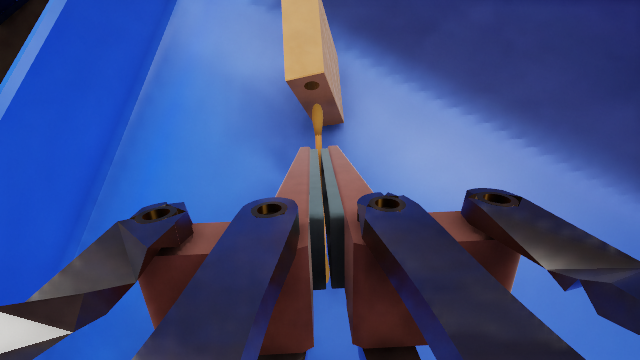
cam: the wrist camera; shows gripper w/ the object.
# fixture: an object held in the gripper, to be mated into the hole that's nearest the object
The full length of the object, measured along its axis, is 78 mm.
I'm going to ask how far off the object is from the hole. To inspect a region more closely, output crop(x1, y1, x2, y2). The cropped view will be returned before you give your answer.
crop(260, 70, 370, 180)
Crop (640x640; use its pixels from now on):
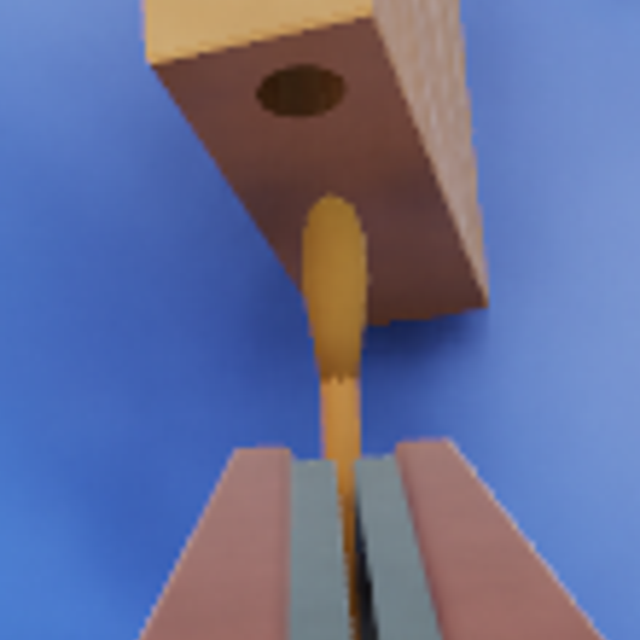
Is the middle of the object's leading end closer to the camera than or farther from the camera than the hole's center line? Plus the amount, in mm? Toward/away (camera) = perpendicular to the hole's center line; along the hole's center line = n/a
farther, 9 mm
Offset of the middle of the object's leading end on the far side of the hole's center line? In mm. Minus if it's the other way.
9
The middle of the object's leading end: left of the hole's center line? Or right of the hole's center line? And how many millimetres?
right, 2 mm
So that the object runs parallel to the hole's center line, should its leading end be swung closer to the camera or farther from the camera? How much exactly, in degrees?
farther, 15.4 degrees
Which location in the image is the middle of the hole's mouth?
[301, 92]
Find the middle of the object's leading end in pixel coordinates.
[331, 197]
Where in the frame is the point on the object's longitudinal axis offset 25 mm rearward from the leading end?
[346, 539]
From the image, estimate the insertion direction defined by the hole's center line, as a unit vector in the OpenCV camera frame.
[-0.07, -0.97, 0.23]
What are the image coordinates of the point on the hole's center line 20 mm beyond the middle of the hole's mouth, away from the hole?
[321, 364]
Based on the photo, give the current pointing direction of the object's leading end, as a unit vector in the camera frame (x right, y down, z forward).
[-0.04, -1.00, -0.04]
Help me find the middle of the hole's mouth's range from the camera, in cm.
11.1 cm
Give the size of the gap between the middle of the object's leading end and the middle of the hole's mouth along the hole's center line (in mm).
3 mm
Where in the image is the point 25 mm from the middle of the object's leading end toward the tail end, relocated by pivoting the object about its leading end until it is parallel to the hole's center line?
[356, 523]
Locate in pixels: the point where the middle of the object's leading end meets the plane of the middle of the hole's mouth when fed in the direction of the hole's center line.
[328, 157]
